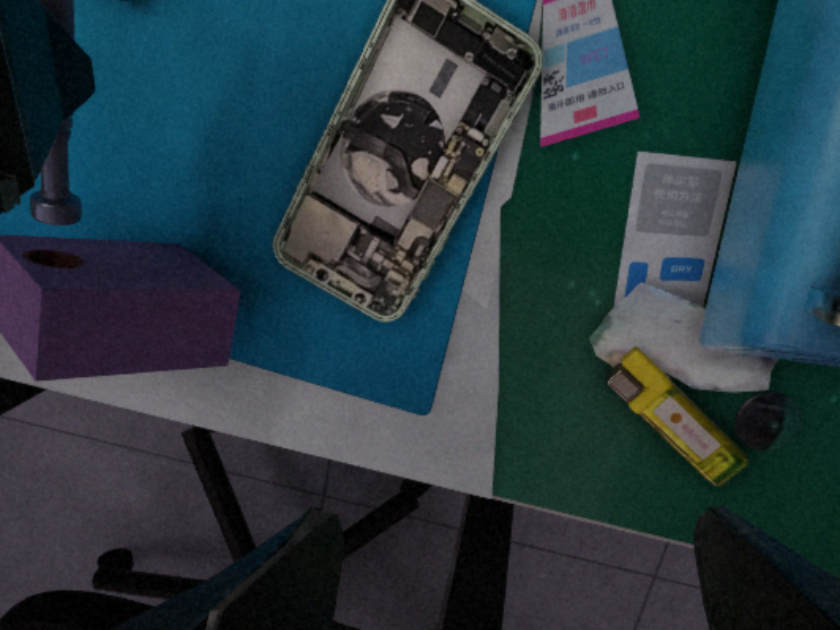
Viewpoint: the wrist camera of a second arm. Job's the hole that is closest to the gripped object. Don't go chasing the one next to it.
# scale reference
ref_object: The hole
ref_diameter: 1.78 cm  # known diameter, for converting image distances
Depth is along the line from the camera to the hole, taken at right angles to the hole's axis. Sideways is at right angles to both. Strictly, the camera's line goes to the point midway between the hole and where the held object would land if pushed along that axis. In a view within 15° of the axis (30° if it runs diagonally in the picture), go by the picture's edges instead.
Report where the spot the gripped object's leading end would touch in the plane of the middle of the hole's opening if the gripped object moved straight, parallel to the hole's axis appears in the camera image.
[53, 259]
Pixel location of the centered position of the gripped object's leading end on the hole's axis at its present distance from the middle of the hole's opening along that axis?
[57, 217]
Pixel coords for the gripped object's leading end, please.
[56, 217]
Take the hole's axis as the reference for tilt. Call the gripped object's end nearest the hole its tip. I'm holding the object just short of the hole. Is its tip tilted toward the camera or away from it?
Away from the camera.
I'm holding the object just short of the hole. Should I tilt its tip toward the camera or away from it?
Toward the camera.
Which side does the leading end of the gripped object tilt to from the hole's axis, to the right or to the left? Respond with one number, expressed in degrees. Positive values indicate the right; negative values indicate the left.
+5
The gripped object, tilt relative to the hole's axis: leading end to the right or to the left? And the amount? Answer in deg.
5 degrees right
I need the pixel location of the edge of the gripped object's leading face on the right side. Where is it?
[81, 219]
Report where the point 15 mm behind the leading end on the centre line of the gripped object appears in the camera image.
[55, 180]
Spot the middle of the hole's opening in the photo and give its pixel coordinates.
[54, 258]
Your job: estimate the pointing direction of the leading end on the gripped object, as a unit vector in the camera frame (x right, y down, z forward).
[-0.26, 0.83, 0.49]
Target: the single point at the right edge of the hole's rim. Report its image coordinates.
[79, 261]
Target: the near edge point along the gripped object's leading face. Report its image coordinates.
[56, 226]
